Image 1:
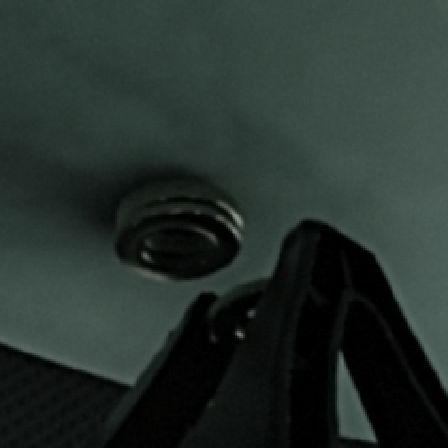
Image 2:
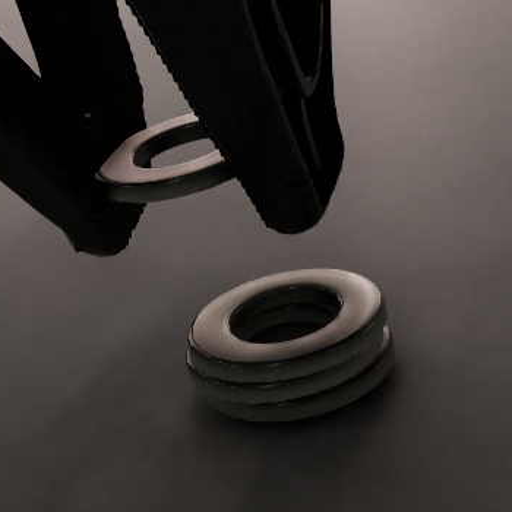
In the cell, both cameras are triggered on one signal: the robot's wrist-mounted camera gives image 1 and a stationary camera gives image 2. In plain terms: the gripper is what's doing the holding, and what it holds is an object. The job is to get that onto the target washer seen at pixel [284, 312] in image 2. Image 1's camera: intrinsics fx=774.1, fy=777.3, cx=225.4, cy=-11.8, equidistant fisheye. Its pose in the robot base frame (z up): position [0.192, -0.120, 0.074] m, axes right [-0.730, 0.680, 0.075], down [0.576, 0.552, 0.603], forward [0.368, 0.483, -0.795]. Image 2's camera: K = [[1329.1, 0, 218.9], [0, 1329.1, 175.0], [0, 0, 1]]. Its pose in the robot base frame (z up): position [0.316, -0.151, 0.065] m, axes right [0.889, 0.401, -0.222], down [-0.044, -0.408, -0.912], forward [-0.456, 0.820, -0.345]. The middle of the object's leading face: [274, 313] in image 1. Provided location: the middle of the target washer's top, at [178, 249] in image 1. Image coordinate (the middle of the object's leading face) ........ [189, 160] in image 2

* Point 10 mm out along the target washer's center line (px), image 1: [180, 305]
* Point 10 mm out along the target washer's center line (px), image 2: [262, 219]
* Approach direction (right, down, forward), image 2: [0.22, 0.91, 0.35]
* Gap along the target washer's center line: 13.2 mm
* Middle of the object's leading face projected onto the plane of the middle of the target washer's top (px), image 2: [218, 275]
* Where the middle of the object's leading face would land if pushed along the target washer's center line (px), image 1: [264, 238]
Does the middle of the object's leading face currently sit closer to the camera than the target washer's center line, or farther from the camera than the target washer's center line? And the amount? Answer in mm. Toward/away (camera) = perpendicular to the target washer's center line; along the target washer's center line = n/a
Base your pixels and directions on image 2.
Farther, 12.1 mm
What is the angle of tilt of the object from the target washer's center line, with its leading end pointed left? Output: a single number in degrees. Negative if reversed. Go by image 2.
-3
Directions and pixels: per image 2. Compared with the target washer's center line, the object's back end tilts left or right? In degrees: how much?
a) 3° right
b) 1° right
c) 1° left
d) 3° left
d
